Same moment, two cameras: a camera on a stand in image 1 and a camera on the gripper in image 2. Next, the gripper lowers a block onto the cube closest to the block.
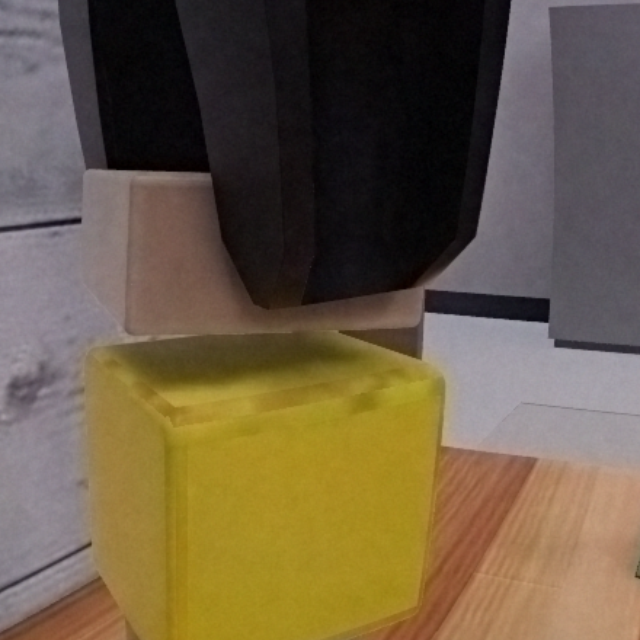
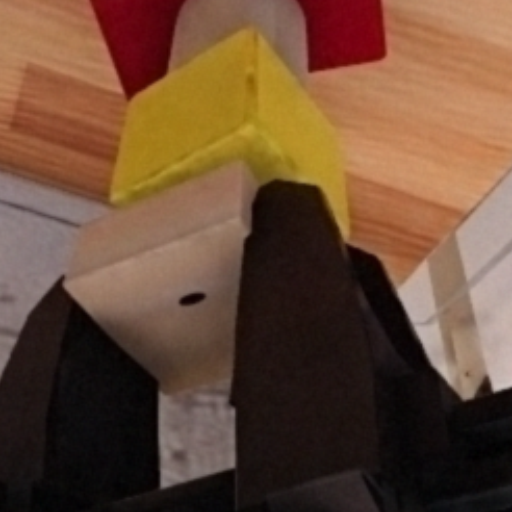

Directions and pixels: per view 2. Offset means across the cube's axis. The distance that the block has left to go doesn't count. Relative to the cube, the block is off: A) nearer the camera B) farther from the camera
B

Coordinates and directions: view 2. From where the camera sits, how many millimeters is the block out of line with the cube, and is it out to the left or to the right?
3.5 mm, to the left

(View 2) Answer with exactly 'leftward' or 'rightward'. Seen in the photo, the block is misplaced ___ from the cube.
leftward

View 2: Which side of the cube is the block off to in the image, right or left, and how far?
Left, 3.5 mm

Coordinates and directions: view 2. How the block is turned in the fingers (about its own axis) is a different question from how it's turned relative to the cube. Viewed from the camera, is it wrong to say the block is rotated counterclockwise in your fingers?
Yes

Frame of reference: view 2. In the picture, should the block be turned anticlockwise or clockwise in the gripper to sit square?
anticlockwise

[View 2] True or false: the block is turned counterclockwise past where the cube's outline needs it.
False

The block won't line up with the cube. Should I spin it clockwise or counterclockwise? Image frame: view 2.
Spin it 6° counterclockwise.

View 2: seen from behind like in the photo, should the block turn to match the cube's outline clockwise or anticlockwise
anticlockwise

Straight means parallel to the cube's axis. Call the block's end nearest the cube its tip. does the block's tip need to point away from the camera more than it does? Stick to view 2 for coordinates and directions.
no

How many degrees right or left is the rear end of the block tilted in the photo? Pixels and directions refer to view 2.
2° left.
